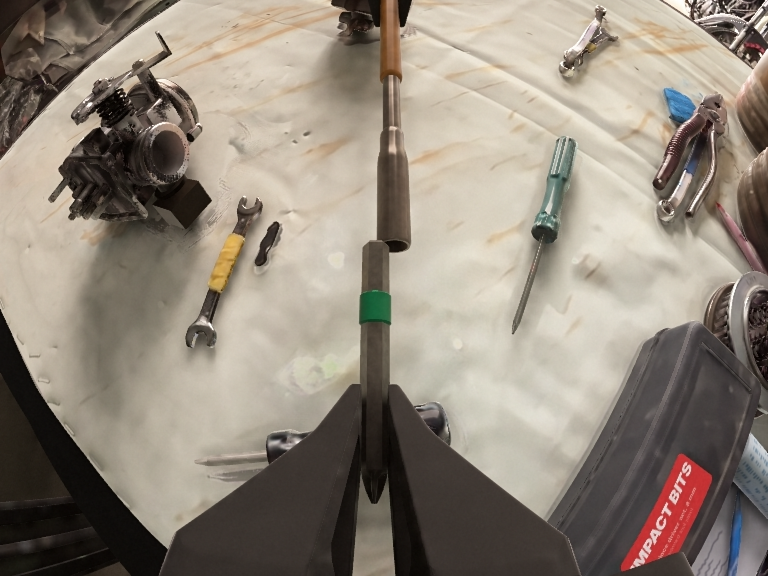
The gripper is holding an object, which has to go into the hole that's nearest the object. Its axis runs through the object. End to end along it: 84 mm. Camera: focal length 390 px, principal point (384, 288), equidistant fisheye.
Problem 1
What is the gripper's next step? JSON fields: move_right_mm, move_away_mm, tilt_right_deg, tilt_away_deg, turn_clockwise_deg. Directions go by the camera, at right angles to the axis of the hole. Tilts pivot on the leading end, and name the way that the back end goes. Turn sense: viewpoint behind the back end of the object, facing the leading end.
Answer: {"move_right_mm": 6.3, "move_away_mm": 3.4, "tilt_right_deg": 0, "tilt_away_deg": 2, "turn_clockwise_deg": 0}
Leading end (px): (375, 245)
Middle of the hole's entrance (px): (394, 246)
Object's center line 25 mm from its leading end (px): (375, 314)
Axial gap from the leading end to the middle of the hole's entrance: 1 mm
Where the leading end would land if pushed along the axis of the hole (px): (375, 242)
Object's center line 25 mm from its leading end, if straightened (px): (375, 315)
